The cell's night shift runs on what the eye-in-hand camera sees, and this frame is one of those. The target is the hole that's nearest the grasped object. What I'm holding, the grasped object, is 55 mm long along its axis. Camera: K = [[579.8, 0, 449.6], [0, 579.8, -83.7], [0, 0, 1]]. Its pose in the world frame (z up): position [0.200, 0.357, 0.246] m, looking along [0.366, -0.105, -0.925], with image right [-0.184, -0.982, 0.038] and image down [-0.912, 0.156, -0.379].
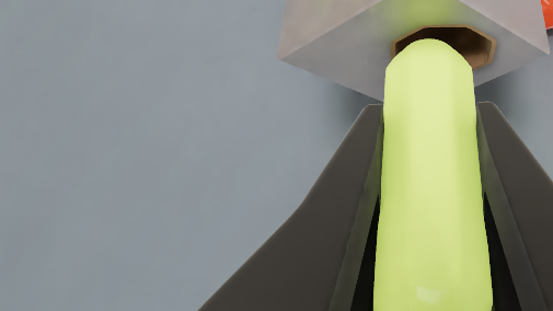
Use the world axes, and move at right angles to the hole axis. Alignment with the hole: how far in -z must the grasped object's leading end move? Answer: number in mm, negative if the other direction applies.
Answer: 1.6
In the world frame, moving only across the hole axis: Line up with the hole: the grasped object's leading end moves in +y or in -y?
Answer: -y
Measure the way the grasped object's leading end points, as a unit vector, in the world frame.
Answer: [0.85, -0.14, -0.51]
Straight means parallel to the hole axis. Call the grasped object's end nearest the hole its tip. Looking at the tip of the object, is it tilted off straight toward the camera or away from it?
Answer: Away
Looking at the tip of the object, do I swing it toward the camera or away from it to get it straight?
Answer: Toward
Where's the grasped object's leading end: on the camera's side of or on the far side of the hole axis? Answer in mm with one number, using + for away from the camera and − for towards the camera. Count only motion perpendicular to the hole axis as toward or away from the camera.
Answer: -1.7
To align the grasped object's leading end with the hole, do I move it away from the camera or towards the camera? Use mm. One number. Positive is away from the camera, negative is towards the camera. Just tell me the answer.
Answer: 1.7
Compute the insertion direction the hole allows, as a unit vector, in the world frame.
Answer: [0.93, -0.13, -0.34]
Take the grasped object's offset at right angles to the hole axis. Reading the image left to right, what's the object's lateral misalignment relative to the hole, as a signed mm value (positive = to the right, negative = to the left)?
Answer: -3.2 mm
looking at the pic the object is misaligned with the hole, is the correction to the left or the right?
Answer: to the right
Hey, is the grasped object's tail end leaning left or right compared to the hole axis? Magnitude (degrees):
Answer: 1 deg left
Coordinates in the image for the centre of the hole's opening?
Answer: x=443, y=52
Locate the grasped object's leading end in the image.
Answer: x=428, y=55
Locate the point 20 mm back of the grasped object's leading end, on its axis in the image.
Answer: x=429, y=138
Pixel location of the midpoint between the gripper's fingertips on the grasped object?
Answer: x=430, y=128
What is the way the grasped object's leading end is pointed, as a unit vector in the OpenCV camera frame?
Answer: [-0.04, -0.61, 0.79]
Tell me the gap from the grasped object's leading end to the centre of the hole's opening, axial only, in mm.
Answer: 1.4
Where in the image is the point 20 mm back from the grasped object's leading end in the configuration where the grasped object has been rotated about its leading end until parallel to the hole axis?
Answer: x=431, y=147
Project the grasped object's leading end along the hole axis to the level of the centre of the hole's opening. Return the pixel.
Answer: x=428, y=49
